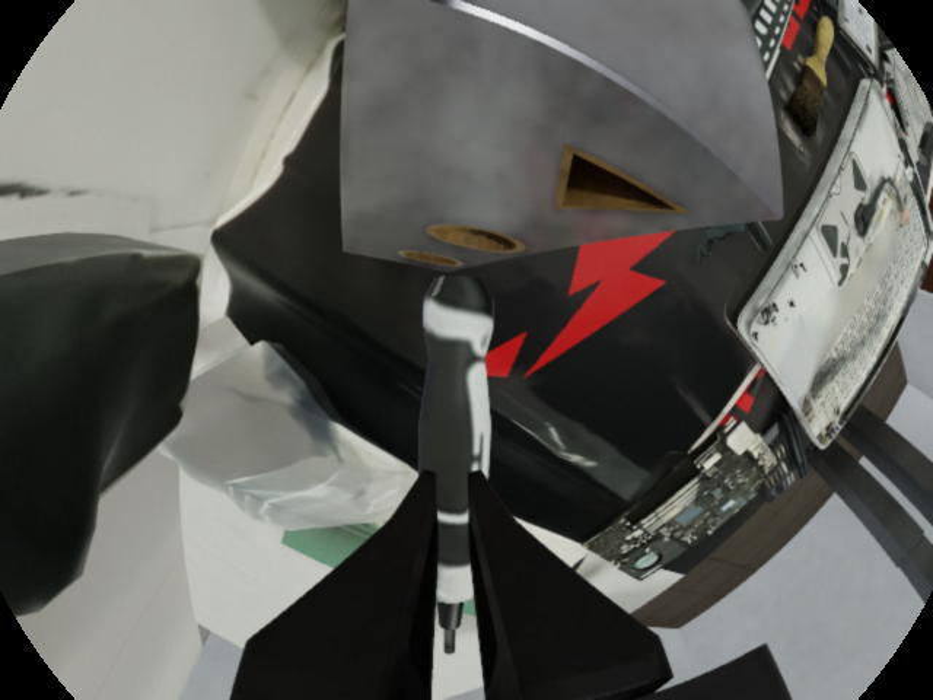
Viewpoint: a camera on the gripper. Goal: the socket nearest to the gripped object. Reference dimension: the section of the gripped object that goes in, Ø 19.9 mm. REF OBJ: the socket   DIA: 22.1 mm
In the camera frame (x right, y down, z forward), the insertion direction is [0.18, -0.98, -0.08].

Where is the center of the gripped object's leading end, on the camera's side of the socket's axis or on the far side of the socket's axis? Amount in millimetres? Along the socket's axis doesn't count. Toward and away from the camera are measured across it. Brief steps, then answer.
Leading end at (459, 280), socket at (475, 239)
Gap along the axis ≈ 10.9 mm
Pushed straight in, it lands at (466, 243)
Its miss has a component of 5.3 px away from the camera
Scale that way ≈ 0.75 px/mm
Offset = 5.3 / 0.75 = 7.1 mm
=> Far side, 7.1 mm

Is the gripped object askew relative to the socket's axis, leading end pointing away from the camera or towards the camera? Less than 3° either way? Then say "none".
Away

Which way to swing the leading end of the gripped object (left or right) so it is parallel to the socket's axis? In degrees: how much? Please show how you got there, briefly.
Leading end at (459, 280)
50 mm back along its center line: (454, 452)
If it were straight, that would be at (429, 446)
The difference has a component of 25.0 px right
At about 3.36 px/mm, that's 25.0 / 3.36 = 7.4 mm
Its tail end leans asin(7.4 / 50) = 9° that way, so its leading end points left
=> Right, 9°

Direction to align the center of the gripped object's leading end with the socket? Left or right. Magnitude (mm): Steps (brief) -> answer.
Leading end at (459, 280), socket at (475, 239)
Gap along the axis ≈ 10.9 mm
Pushed straight in, it lands at (466, 243)
Its miss has a component of 8.1 px left
Scale that way ≈ 3.6 px/mm
Offset = 8.1 / 3.6 = 2.2 mm
=> Right, 2.2 mm

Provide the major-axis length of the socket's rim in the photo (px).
83 px

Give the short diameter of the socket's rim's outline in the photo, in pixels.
18 px

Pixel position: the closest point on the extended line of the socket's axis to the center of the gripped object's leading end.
(468, 278)
